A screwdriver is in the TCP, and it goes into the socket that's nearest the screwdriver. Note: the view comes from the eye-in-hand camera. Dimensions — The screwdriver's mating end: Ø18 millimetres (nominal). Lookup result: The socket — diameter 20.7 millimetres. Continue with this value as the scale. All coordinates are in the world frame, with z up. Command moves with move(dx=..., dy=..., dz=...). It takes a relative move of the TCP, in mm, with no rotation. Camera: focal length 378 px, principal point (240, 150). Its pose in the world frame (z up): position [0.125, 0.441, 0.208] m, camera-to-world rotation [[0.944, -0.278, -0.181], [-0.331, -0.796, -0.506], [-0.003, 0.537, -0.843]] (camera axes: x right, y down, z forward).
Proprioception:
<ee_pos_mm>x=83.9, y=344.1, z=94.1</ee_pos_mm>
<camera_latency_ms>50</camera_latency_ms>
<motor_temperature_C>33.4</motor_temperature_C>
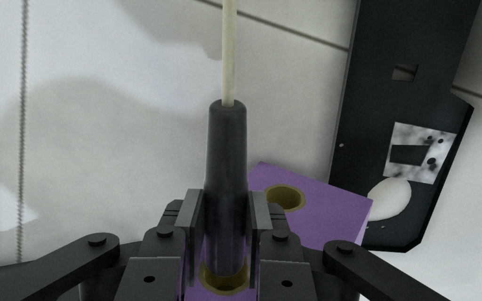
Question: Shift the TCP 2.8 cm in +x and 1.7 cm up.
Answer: move(dx=28.0, dy=0.0, dz=17.0)

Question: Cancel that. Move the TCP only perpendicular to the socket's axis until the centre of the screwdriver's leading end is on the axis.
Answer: move(dx=0.7, dy=-0.3, dz=3.2)
